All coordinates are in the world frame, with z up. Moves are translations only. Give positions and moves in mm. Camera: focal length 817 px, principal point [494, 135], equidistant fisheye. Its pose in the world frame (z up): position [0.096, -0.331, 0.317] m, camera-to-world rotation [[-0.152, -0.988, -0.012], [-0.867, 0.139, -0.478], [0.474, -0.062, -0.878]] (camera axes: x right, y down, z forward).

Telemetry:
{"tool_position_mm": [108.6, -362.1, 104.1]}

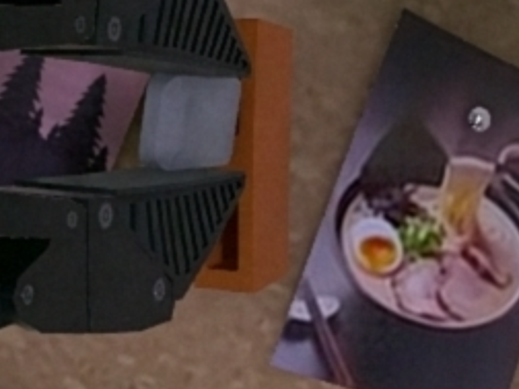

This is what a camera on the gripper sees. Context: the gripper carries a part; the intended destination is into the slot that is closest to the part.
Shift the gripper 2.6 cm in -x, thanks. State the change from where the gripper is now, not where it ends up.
[-26.0, 0.0, 0.0]
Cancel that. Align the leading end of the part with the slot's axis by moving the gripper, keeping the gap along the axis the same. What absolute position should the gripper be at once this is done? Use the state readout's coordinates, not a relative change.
[117.3, -363.1, 104.8]
